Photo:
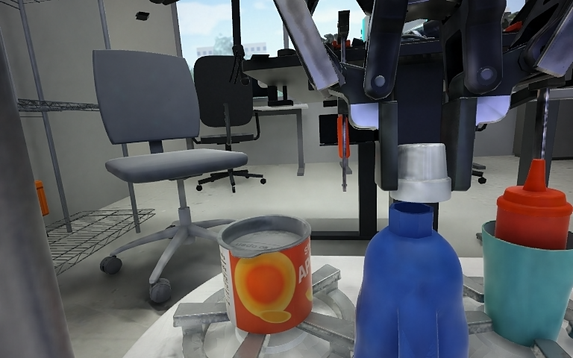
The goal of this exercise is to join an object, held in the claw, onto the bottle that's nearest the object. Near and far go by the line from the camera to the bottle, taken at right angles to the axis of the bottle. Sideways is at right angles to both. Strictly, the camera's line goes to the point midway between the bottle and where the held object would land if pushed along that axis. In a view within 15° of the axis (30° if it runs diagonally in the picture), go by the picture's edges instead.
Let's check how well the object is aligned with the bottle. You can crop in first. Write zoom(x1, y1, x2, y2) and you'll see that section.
zoom(360, 120, 490, 250)
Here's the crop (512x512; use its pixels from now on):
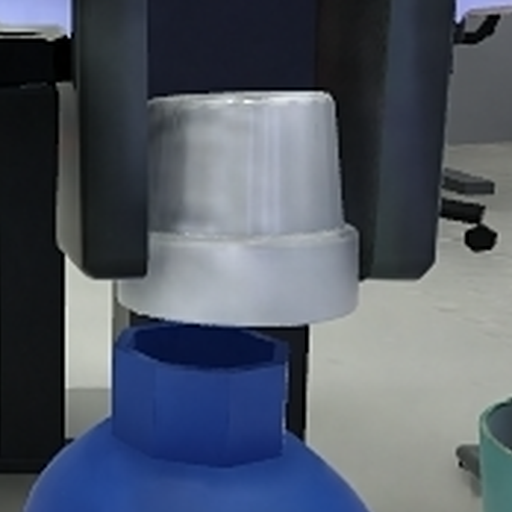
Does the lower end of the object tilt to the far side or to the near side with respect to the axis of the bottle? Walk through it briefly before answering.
If it were straight, the object would be seen about 75° from end-on
It's seen about 78° from end-on
Its top leans 78 - 75 = 3° to the far side, so its lower end points to the near side
=> Near side
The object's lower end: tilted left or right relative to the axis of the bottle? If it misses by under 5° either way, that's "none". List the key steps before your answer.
Lower end at (232, 304)
20 mm back along its center line: (236, 127)
If it were straight, that would be at (239, 128)
The difference has a component of 3.1 px left
At about 9.99 px/mm, that's 3.1 / 9.99 = 0.3 mm
Its top leans asin(0.3 / 20) = 1° that way, so its lower end points right
=> none
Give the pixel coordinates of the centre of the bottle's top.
(199, 344)
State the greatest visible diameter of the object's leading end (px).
241
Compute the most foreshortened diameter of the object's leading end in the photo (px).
46
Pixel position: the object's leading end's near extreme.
(233, 328)
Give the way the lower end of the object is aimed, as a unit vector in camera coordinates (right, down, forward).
[0.05, 0.99, 0.15]
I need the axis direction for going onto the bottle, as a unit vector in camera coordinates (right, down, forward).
[0.06, 0.98, 0.21]
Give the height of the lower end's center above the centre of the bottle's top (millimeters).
5.6
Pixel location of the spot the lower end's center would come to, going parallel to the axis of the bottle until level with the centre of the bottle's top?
(230, 351)
